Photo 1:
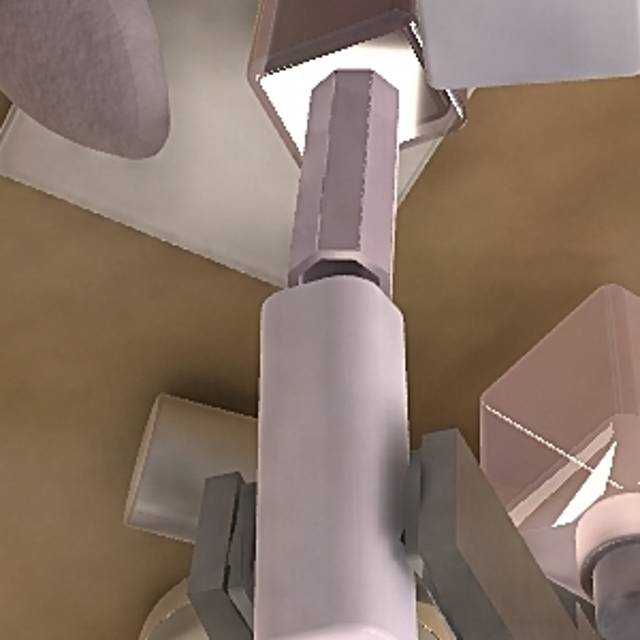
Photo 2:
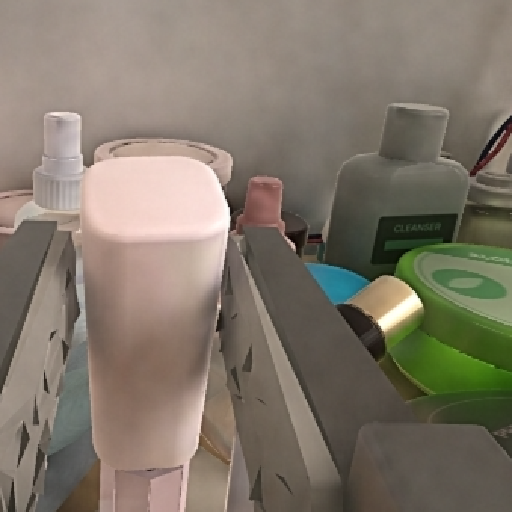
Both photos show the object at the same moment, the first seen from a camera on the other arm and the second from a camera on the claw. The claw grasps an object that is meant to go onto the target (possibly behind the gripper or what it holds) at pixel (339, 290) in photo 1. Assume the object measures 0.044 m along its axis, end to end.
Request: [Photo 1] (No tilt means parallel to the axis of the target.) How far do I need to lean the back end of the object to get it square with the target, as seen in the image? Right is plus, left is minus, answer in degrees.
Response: -5°

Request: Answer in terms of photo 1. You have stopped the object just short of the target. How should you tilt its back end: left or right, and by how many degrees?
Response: Left, 5°

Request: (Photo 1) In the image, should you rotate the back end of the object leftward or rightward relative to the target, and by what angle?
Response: Leftward, 5°

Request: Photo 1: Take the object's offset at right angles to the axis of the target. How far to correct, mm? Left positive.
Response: -0.6 mm

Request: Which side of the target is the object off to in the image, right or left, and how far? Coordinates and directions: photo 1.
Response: Left, 0.6 mm

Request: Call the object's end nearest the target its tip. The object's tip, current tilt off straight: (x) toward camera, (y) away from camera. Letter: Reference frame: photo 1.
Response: x
